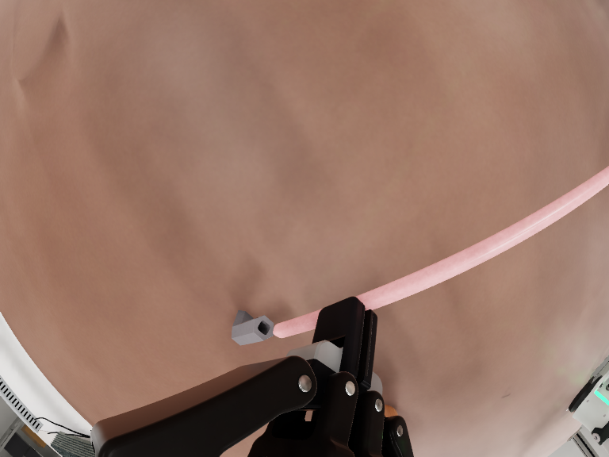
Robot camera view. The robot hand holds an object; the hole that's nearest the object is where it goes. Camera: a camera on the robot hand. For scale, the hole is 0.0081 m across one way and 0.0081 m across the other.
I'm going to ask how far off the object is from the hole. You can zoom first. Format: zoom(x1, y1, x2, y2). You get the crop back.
zoom(220, 280, 320, 380)
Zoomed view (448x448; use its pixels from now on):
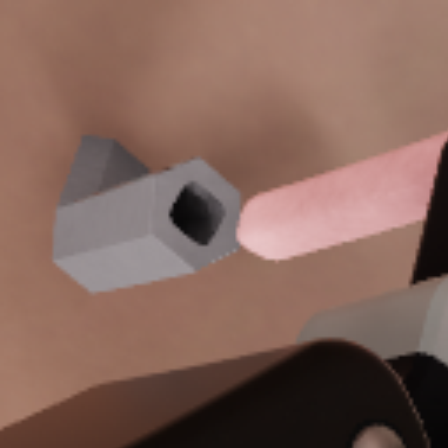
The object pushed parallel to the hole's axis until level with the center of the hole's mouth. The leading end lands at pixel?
(181, 250)
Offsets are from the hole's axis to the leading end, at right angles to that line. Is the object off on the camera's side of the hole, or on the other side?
the camera's side
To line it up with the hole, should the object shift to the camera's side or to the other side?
the other side
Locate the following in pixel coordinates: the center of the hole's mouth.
(197, 213)
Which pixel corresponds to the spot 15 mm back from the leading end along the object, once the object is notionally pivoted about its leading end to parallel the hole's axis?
(323, 213)
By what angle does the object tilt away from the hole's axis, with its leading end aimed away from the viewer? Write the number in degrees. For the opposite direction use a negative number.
-6
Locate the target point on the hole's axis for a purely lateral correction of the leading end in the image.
(270, 191)
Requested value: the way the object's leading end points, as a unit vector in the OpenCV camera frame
[-0.70, 0.45, 0.55]
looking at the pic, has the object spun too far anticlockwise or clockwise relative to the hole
anticlockwise
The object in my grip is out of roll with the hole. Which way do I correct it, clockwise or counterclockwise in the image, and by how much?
Clockwise, by 10°.
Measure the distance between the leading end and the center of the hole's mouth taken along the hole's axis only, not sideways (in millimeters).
19
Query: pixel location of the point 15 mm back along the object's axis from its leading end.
(331, 208)
